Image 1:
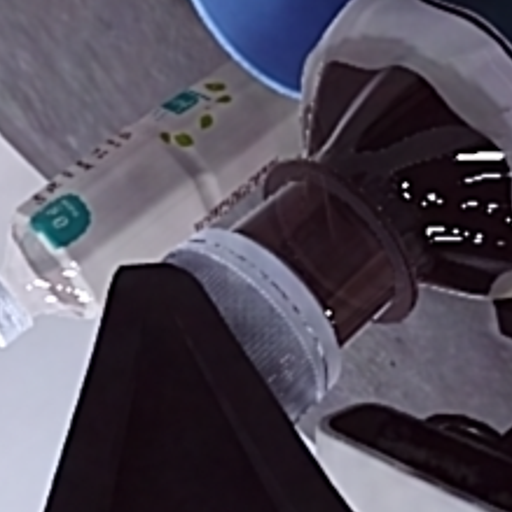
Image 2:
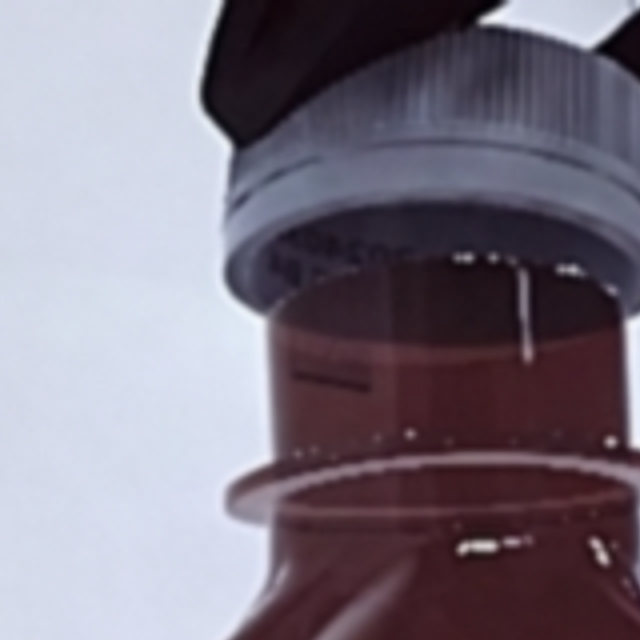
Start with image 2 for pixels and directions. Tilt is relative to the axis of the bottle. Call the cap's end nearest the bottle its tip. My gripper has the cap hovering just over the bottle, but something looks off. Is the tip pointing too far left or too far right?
Too far left.

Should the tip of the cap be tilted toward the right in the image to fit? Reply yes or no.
yes

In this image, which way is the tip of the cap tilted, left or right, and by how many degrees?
Left, 4 degrees

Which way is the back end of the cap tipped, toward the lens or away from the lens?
Away from the lens

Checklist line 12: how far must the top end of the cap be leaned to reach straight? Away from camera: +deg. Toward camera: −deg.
-2°
